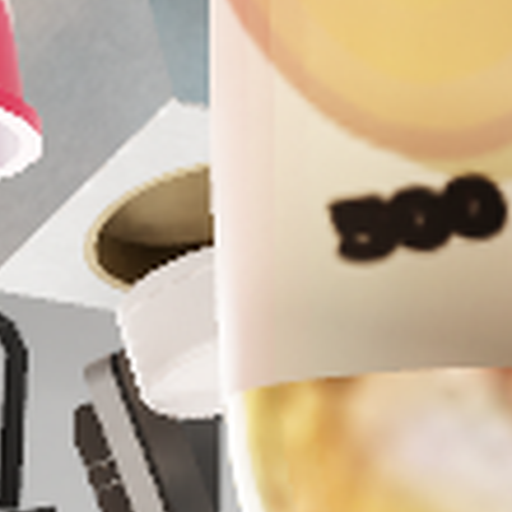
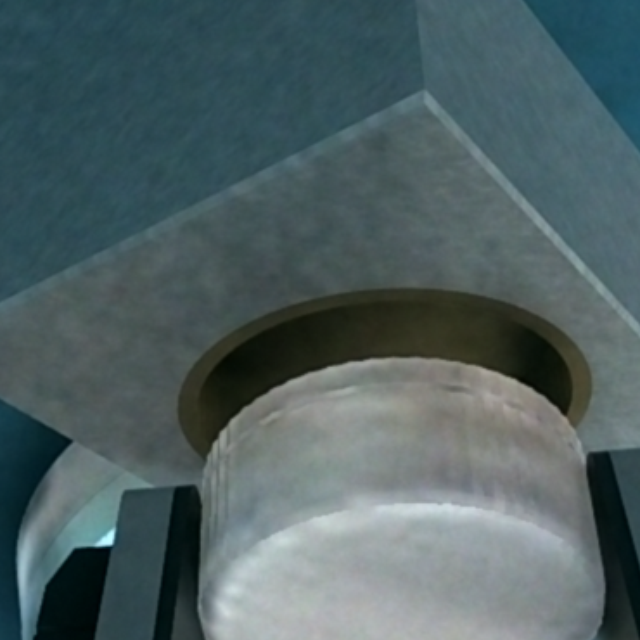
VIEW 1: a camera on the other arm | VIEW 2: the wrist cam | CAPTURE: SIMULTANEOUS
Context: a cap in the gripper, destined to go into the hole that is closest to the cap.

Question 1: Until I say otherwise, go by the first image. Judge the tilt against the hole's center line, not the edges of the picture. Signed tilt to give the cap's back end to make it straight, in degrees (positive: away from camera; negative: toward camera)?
-9°
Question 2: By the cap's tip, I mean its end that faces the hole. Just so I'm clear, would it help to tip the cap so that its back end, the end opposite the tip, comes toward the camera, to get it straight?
Yes
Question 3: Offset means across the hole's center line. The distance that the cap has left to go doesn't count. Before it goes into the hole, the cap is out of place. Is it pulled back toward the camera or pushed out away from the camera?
Pushed out
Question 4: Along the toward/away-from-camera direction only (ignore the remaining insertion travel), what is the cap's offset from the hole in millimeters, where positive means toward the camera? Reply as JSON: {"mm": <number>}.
{"mm": -2}
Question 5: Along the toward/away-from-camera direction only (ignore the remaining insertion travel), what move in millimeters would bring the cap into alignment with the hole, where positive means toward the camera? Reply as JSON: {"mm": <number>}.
{"mm": 2}
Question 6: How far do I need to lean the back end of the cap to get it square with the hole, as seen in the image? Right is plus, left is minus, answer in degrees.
-3°
